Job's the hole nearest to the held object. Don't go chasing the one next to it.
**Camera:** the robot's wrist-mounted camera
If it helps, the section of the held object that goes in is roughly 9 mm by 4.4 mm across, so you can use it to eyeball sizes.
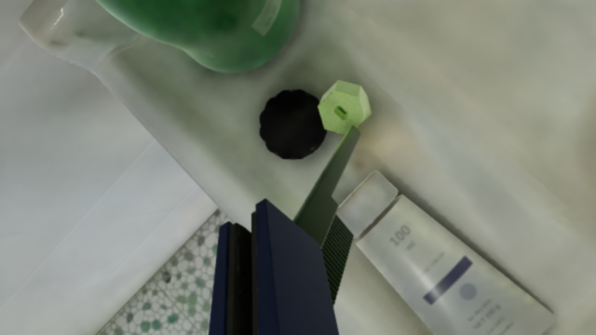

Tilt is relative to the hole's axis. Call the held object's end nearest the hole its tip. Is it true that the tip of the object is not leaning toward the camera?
Yes
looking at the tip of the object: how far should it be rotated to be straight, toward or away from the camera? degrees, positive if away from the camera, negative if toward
-5°
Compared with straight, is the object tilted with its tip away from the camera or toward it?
It's tilted with its tip away from the camera.
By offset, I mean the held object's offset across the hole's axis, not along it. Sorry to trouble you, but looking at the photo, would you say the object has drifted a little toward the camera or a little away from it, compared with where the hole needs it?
away
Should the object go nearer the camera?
Yes
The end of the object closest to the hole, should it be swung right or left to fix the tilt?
It should be swung left.
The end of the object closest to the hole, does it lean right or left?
It leans right.
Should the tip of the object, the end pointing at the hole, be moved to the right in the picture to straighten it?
No
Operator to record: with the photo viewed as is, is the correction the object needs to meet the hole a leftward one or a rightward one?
Leftward
